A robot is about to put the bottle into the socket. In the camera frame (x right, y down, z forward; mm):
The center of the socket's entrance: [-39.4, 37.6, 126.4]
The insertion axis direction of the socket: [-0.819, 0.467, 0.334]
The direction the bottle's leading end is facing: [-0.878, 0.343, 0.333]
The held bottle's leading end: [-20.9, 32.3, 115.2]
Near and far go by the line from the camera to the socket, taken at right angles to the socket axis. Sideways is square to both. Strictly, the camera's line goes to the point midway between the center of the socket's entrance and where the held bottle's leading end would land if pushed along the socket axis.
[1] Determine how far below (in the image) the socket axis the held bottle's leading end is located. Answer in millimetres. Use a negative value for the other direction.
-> 5

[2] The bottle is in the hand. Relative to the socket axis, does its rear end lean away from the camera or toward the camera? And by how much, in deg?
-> away, 1°

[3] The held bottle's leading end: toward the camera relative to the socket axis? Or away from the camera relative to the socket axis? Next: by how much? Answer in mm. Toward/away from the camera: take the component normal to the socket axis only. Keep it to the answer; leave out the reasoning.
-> toward, 4 mm

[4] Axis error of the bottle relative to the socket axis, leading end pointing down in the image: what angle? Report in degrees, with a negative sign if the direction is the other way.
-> -8
